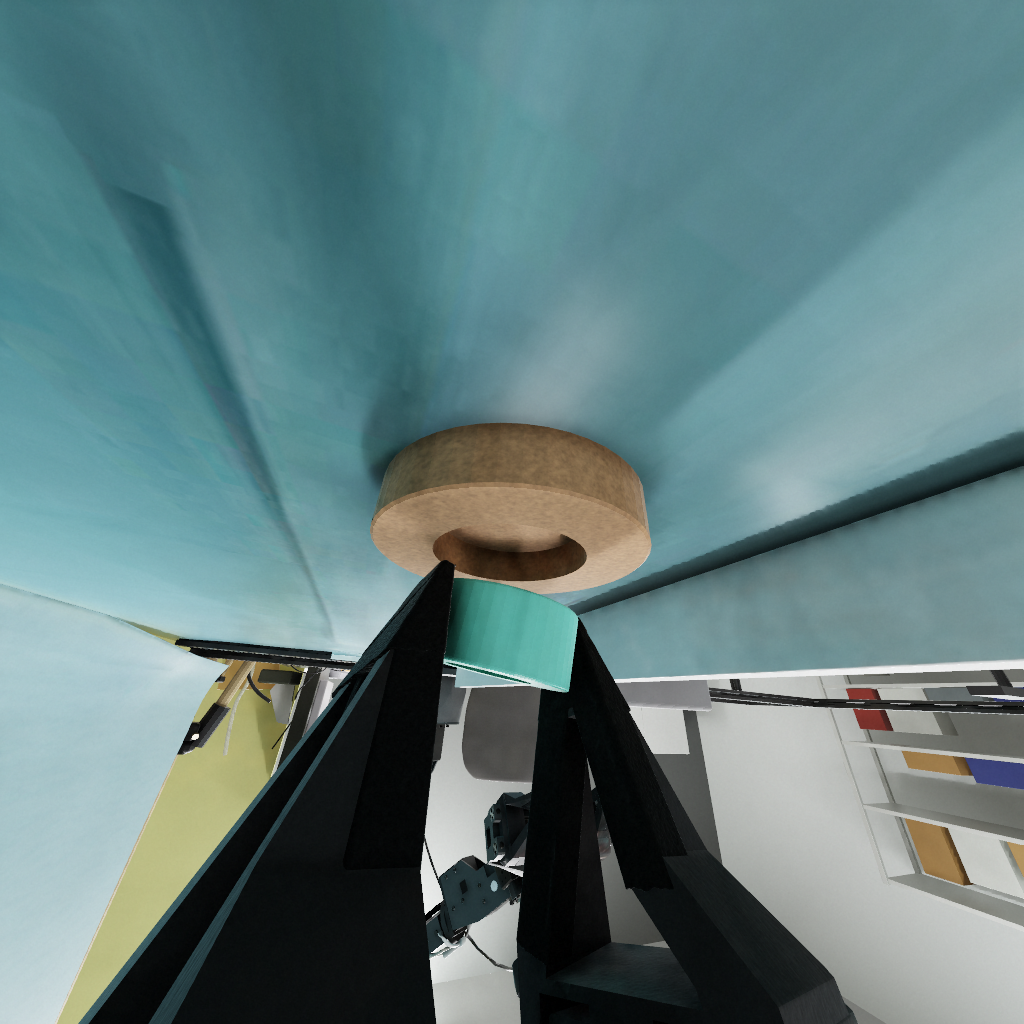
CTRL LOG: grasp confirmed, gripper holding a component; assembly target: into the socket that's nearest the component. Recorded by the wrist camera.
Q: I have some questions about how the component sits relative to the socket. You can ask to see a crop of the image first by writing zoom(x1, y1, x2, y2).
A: zoom(390, 410, 670, 690)
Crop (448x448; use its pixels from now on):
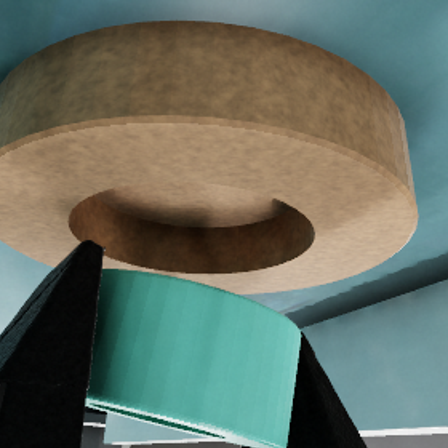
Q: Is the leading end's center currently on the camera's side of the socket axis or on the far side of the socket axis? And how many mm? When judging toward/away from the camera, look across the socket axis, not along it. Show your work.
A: Leading end at (183, 310), socket at (191, 236)
Gap along the axis ≈ 13.4 mm
Pushed straight in, it lands at (188, 241)
Its miss has a component of 4.7 px away from the camera
Scale that way ≈ 1.86 px/mm
Offset = 4.7 / 1.86 = 2.5 mm
=> Far side, 2.5 mm
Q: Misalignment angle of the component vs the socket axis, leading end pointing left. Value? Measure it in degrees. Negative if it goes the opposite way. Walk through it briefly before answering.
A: Leading end at (183, 310)
10 mm back along its center line: (170, 366)
If it were straight, that would be at (180, 367)
The difference has a component of 9.4 px left
At about 5.71 px/mm, that's 9.4 / 5.71 = 1.6 mm
Its tail end leans asin(1.6 / 10) = 9° that way, so its leading end points right
=> -9
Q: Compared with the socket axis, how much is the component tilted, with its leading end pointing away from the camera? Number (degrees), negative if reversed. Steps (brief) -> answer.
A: Leading end at (183, 310)
10 mm back along its center line: (170, 366)
If it were straight, that would be at (180, 367)
The difference has a component of 0.2 px away from the camera
At about 0.89 px/mm, that's 0.2 / 0.89 = 0.2 mm
Its tail end leans asin(0.2 / 10) = 1° that way, so its leading end points towards the camera
=> -1
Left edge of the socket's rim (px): (69, 229)
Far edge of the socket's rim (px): (188, 273)
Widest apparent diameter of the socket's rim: 247 px
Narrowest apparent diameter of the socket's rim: 91 px
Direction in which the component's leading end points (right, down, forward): [0.22, -0.86, 0.45]
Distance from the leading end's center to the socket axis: 2.6 mm
